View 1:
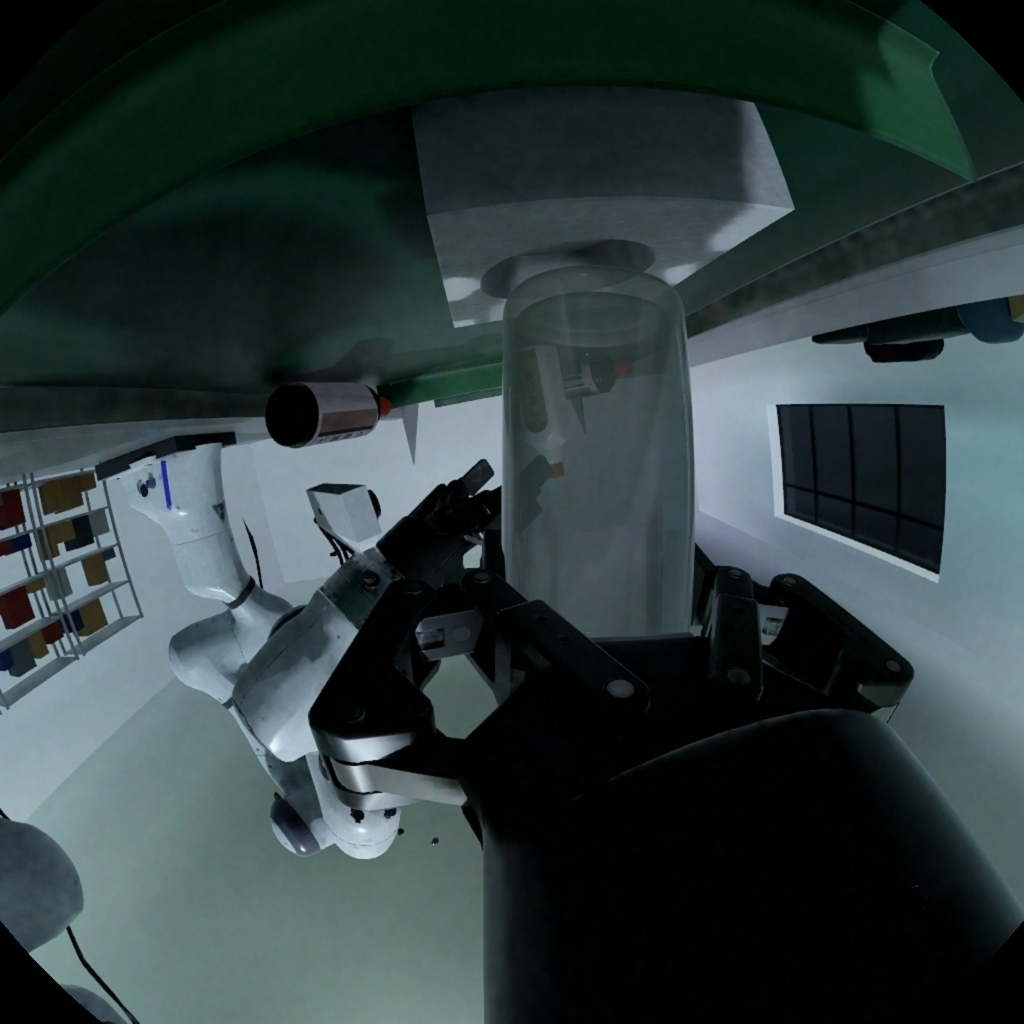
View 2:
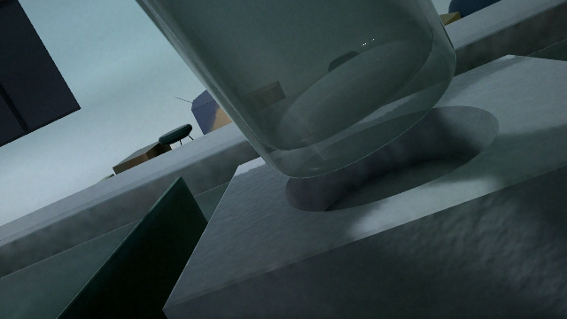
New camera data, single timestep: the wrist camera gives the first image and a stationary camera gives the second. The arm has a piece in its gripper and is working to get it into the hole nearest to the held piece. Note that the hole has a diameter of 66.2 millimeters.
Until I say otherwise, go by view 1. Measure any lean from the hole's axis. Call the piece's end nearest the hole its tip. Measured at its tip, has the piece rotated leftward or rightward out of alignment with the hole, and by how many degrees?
Rightward, 7°
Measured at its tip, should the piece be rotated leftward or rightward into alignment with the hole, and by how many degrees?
Leftward, 7°
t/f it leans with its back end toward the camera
true
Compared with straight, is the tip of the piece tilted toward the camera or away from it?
The tip is tilted 13° away from the camera.
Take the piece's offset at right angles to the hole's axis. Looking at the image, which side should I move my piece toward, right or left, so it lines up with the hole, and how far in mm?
Left, 6 mm
